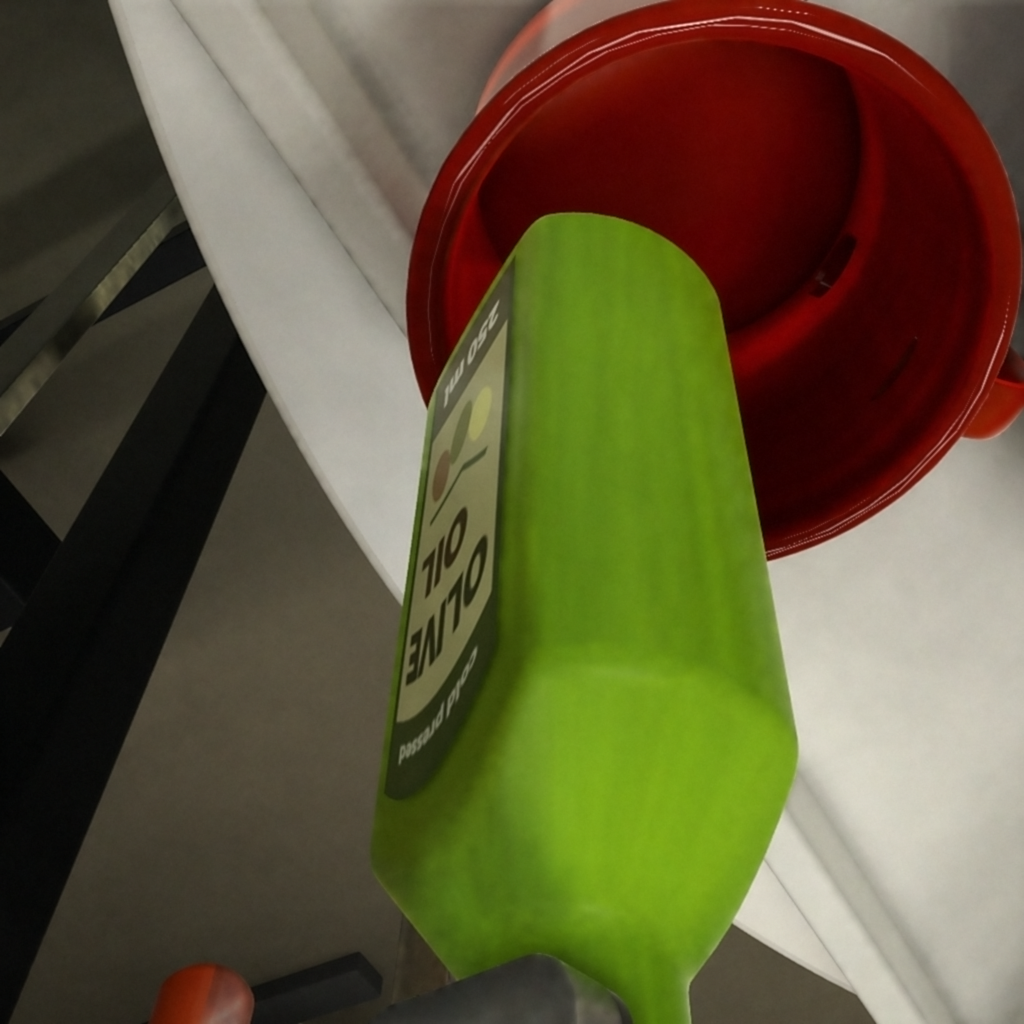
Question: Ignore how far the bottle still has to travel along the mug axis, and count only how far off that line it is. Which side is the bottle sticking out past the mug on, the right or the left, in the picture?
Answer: left
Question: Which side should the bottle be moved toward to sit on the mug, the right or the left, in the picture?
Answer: right
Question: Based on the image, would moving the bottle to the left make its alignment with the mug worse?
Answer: Yes
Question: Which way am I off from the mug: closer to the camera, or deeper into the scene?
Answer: Closer to the camera.
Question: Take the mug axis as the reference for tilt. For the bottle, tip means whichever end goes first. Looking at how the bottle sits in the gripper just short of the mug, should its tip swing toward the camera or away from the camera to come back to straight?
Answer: Its tip should swing 8° away from the camera.
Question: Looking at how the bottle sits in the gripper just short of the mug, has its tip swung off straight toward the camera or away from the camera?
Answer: Its tip has swung 8° toward the camera.
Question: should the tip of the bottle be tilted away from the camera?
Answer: yes
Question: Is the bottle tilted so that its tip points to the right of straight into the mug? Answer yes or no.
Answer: yes
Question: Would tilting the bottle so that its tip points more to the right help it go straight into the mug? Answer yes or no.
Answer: no
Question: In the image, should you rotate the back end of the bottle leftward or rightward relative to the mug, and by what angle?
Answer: Rightward, 2°
